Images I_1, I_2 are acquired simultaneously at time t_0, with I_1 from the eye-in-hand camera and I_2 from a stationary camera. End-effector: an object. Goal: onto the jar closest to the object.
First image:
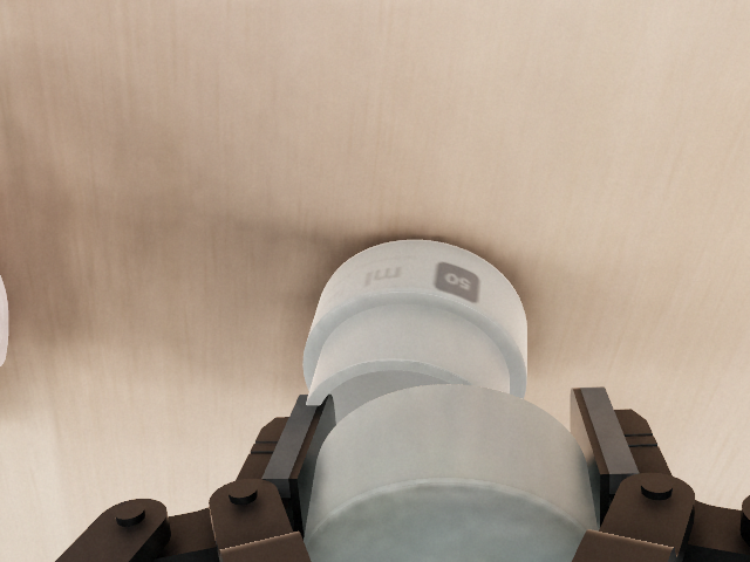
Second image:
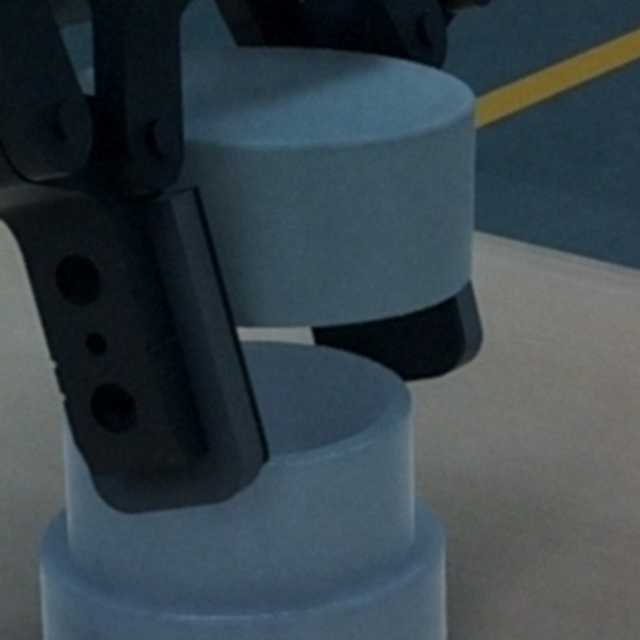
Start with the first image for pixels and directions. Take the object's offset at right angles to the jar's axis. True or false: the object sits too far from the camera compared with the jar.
False
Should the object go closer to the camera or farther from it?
Farther
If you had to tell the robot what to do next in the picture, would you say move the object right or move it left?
I'd say move it left.
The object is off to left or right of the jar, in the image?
Right
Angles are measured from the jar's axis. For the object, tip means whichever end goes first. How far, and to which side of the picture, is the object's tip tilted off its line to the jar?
4° to the left
